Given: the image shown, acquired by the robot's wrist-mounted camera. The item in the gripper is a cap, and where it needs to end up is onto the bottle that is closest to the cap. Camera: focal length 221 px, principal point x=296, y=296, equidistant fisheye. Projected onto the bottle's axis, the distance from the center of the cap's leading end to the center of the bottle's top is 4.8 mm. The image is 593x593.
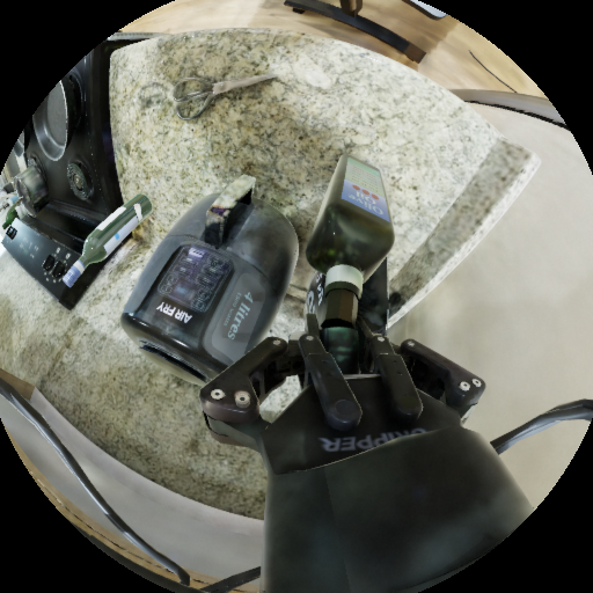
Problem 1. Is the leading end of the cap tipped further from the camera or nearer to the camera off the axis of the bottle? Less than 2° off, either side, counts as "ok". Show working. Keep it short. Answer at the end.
If it were straight, the cap would be seen about 60° from end-on
It's seen about 74° from end-on
Its rear end leans 74 - 60 = 14° further from the camera, so its leading end points nearer to the camera
Answer: Nearer

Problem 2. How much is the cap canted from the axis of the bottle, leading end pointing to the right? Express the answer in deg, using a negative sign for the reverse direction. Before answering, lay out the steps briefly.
Leading end at x=336, y=333
20 mm back along its center line: x=336, y=361
If it were straight, that would be at x=331, y=359
The difference has a component of 5.3 px to the right
At about 1.49 px/mm, that's 5.3 / 1.49 = 3.6 mm
Its rear end leans asin(3.6 / 20) = 10° that way, so its leading end points to the left
Answer: -10

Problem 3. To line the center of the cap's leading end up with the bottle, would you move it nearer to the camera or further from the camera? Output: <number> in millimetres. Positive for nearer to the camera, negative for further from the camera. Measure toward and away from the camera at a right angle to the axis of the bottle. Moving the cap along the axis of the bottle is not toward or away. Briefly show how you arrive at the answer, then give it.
Leading end at x=336, y=333, bottle at x=337, y=327
Gap along the axis ≈ 4.8 mm
Pushed straight on, it lands at x=337, y=328
Its miss has a component of 0.1 px further from the camera
Scale that way ≈ 0.74 px/mm
Offset = 0.1 / 0.74 = 0.1 mm
Answer: 0.1

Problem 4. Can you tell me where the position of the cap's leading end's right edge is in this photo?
x=357, y=333

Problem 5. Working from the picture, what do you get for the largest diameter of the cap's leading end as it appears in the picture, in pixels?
43 px

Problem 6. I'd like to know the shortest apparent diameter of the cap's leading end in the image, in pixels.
12 px

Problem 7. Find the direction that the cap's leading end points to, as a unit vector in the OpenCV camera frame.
[0.04, -0.90, 0.44]
